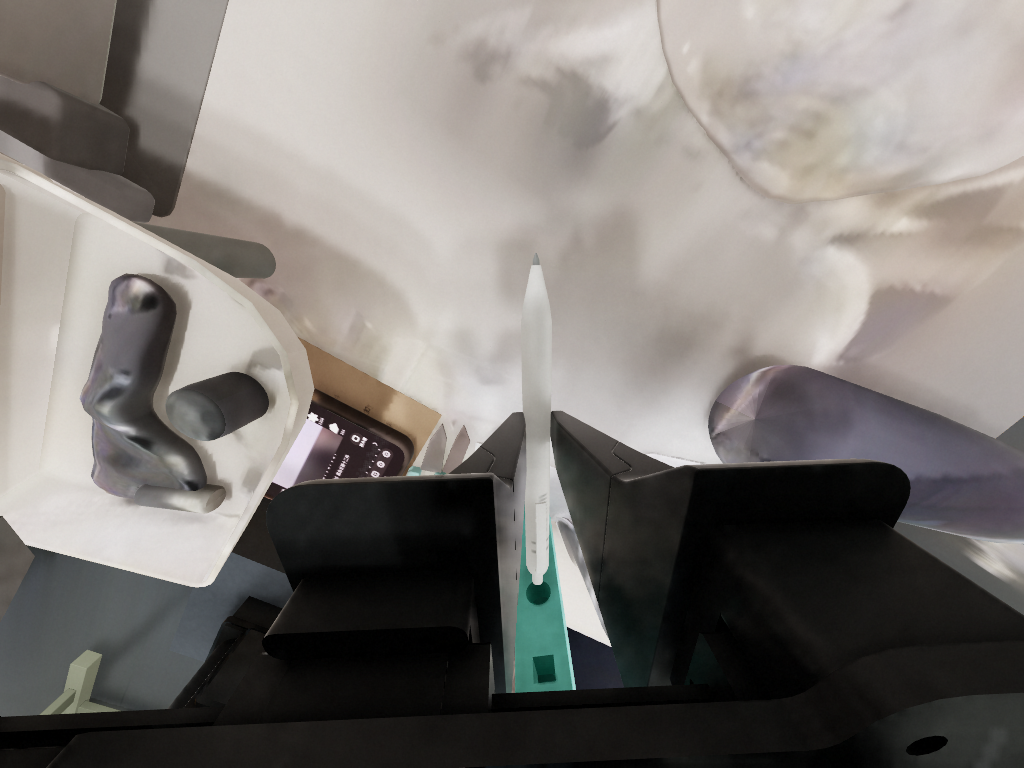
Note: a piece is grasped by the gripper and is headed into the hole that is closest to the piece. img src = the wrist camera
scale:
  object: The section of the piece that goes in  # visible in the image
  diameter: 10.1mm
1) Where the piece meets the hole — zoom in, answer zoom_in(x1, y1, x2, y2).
zoom_in(470, 510, 580, 620)
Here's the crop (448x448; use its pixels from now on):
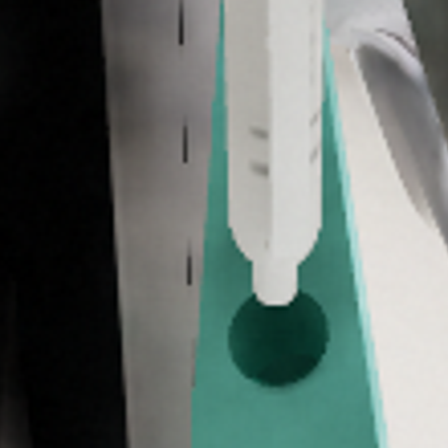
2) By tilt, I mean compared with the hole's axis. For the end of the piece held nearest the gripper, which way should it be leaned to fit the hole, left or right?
left
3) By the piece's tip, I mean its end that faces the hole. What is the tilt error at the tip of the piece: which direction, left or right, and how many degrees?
Left, 10°
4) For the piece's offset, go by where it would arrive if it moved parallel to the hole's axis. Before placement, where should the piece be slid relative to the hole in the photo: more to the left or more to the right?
It should be slid more to the left.
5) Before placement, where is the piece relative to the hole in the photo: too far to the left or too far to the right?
It's too far to the right.
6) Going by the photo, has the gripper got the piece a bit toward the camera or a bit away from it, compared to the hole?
A bit away from the camera, 1.7 mm.
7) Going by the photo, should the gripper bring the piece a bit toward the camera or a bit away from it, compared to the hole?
A bit toward the camera, 1.7 mm.
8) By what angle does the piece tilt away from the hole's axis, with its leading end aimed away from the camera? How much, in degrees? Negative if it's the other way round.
3
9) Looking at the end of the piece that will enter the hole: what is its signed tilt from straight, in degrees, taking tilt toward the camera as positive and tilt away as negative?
-3°
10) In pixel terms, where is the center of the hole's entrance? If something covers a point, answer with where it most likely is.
(278, 334)
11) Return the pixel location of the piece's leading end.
(274, 289)
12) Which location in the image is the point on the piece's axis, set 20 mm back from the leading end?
(274, 157)
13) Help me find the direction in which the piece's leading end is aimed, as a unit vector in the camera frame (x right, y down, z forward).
[0.03, 0.94, 0.34]
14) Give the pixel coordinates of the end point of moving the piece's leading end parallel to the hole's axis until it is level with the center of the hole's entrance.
(281, 318)
